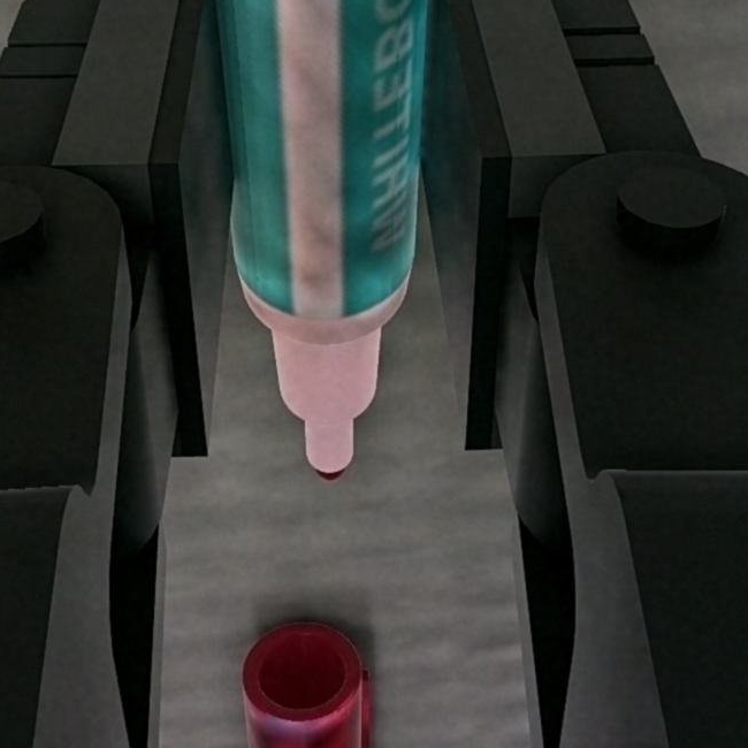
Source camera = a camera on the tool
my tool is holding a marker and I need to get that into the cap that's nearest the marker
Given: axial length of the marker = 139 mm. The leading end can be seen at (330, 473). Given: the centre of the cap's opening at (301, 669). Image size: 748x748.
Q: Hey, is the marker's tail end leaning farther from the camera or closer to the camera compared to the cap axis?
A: Closer
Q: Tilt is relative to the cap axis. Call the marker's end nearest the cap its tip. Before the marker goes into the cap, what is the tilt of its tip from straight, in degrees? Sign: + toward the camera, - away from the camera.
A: -17°
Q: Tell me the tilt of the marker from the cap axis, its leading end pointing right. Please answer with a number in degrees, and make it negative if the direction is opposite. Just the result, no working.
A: 0
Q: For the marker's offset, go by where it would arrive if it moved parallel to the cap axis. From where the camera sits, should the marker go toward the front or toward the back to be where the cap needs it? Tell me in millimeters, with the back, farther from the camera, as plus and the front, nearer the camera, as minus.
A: +3 mm
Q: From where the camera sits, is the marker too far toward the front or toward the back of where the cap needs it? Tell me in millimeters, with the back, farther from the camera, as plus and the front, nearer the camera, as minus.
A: -3 mm
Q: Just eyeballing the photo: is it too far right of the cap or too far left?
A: It's too far right.
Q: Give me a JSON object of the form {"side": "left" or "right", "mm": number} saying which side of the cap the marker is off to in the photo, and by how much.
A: {"side": "right", "mm": 4}
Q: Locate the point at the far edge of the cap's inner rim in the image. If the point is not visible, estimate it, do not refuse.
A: (300, 632)
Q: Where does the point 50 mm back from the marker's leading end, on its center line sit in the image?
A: (322, 186)
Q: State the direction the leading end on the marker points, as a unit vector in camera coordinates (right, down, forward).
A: [0.00, 0.67, 0.74]
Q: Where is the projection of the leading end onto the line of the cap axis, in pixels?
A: (291, 458)
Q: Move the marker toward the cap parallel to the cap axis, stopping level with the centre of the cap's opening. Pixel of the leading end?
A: (336, 684)
